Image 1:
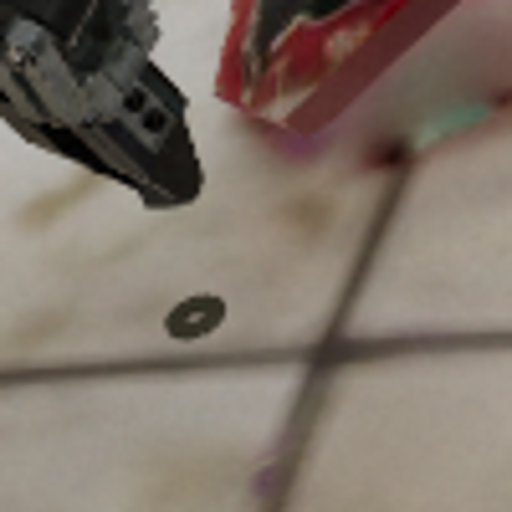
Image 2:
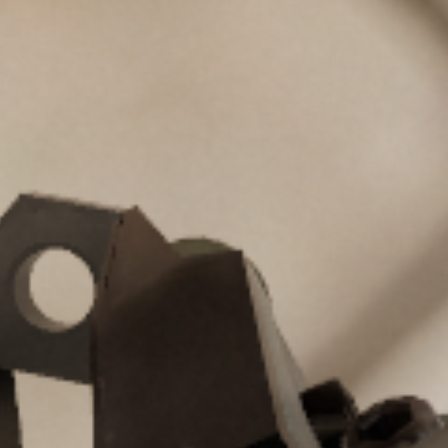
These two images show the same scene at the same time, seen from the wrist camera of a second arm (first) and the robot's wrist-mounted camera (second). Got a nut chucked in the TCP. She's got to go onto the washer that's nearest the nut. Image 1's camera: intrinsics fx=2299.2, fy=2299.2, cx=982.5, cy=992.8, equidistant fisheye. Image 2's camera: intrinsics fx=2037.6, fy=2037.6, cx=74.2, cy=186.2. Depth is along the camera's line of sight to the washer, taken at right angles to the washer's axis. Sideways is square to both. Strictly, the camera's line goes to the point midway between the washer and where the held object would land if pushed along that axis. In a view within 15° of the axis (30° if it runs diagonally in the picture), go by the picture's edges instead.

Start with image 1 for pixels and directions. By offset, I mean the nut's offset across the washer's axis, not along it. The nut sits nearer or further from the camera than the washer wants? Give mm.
Further, 4.7 mm.
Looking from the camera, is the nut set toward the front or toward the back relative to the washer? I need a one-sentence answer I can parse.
It is set toward the back.
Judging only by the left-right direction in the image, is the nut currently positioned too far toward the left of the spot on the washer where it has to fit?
No
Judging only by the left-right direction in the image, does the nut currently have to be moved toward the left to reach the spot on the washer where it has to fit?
Yes
